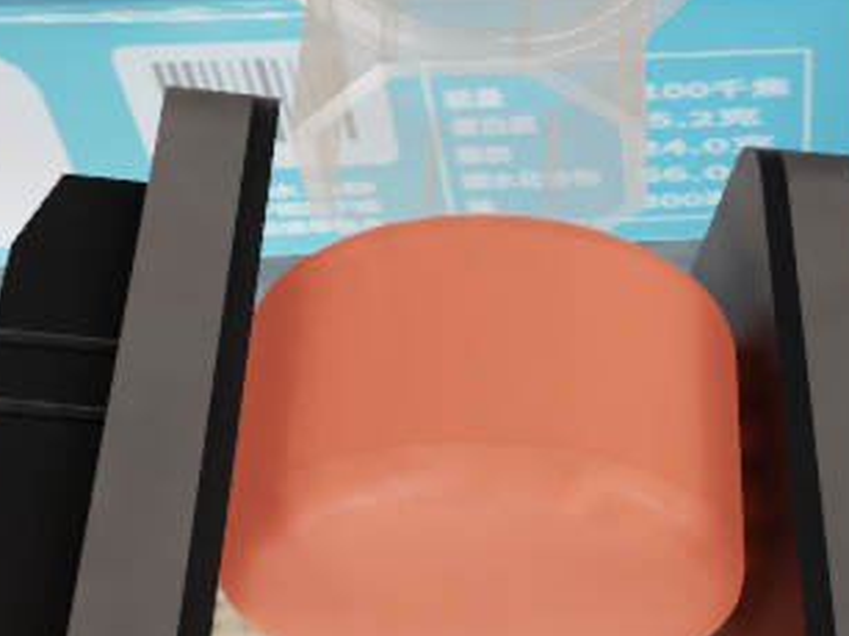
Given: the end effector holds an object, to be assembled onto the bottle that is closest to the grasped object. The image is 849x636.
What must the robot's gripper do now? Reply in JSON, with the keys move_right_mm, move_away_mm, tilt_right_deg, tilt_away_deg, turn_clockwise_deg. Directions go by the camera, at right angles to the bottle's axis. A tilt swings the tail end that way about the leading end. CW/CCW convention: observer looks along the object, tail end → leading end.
{"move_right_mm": -1.9, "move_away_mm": 0.1, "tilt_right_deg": 0, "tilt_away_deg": -1, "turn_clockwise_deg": 0}
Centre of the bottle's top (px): (471, 171)
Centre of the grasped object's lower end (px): (493, 338)
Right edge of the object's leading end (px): (732, 347)
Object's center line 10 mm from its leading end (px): (485, 491)
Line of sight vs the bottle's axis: 54 degrees
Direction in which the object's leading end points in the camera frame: [0.00, -0.73, 0.68]
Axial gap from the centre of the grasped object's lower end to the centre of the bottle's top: 12.4 mm
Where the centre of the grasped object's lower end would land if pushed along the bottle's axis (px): (500, 172)
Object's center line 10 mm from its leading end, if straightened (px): (486, 489)
